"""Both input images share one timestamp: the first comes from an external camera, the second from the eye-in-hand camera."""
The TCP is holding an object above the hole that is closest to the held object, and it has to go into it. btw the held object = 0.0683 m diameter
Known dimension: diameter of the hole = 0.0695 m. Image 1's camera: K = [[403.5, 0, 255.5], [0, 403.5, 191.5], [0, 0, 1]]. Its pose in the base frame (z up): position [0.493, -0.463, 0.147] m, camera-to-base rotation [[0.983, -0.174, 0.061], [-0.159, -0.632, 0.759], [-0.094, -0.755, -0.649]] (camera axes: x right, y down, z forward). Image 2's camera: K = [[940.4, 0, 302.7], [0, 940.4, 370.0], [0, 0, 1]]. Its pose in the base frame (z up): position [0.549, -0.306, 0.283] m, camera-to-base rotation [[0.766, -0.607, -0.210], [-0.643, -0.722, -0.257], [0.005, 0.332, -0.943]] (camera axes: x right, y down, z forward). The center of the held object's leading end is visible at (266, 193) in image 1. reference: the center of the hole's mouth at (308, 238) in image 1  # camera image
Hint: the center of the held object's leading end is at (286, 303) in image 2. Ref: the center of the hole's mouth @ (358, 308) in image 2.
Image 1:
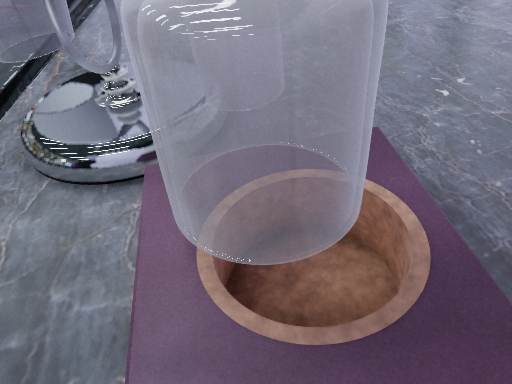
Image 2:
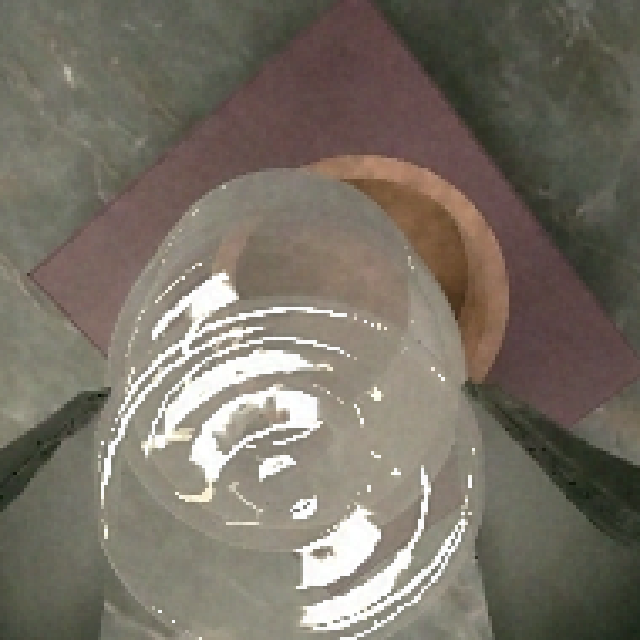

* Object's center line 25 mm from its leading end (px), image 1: (262, 135)
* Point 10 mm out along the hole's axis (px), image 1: (308, 218)
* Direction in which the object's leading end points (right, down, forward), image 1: [0.07, 0.77, 0.64]
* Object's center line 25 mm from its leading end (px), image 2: (286, 329)
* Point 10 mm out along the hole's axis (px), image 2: (360, 319)
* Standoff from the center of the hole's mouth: 10.7 mm
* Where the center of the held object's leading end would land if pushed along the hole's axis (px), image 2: (286, 292)
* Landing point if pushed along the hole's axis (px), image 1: (268, 214)
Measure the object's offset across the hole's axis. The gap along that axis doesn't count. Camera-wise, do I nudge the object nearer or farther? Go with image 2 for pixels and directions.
farther
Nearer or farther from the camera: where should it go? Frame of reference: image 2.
farther
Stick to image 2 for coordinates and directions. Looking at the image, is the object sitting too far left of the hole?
Yes
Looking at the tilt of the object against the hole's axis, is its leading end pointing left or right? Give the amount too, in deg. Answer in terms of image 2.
1.1 degrees left
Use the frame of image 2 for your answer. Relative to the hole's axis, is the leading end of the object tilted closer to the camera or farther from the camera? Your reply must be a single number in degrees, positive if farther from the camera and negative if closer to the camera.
+1.4
